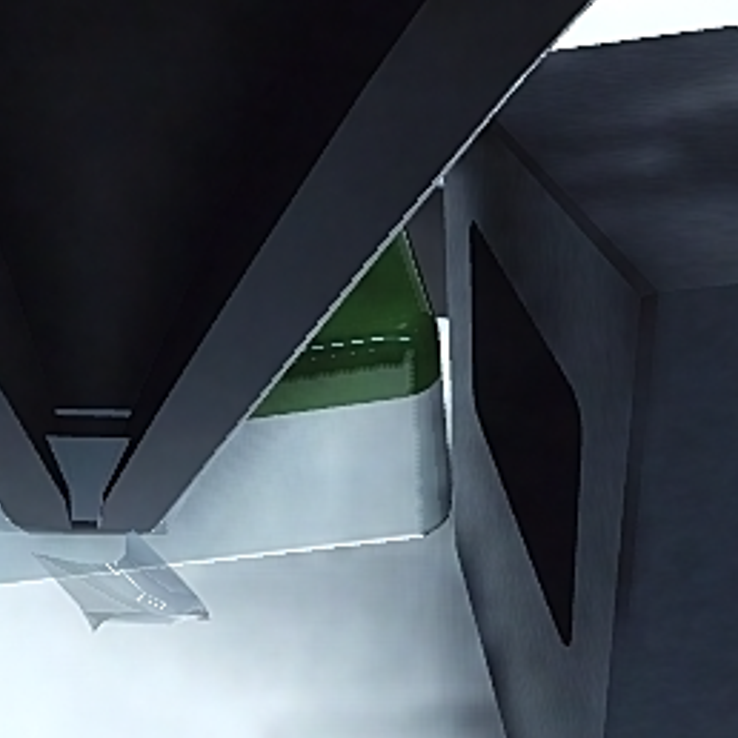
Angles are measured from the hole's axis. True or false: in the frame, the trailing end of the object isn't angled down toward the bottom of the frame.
False
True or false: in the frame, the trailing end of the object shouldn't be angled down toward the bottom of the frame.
True
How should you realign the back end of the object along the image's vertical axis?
Tilt it up
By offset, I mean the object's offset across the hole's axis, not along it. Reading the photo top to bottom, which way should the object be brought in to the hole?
Toward the bottom
